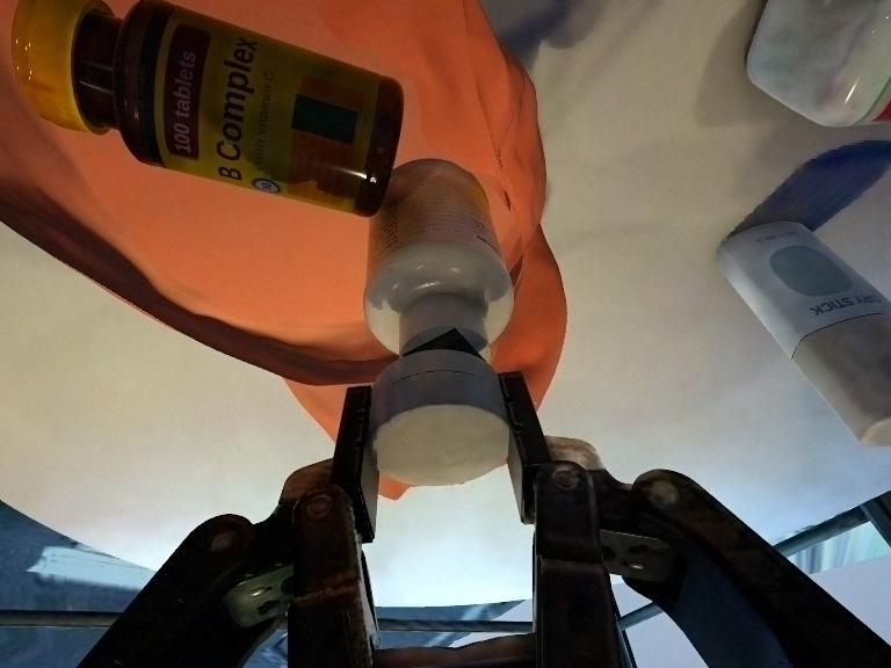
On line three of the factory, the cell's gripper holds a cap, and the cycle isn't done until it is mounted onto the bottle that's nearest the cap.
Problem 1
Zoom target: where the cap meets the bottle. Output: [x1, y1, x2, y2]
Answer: [250, 210, 540, 500]
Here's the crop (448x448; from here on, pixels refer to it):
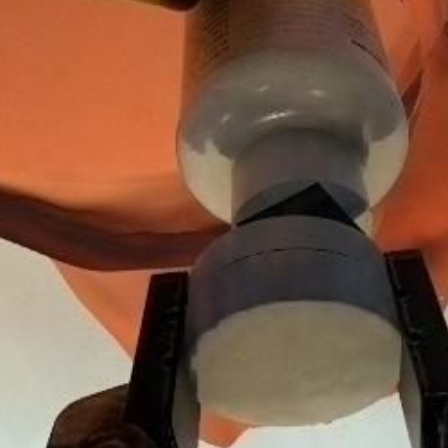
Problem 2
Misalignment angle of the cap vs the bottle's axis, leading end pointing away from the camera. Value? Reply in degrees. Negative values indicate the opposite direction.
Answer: 2
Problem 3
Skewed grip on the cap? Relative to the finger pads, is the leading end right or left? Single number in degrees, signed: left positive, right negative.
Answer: 0
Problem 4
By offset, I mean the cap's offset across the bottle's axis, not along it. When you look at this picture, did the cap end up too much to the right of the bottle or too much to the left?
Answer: left
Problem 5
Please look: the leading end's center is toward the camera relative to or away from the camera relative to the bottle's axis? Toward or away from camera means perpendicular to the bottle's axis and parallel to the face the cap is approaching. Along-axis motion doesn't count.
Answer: Toward
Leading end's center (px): (289, 285)
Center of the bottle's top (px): (302, 230)
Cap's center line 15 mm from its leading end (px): (294, 351)
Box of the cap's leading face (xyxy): [189, 215, 388, 343]
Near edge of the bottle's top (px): (297, 179)
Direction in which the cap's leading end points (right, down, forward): [-0.07, -0.69, 0.72]
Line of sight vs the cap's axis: 51°
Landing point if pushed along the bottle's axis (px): (282, 208)
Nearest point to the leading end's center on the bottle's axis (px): (311, 306)
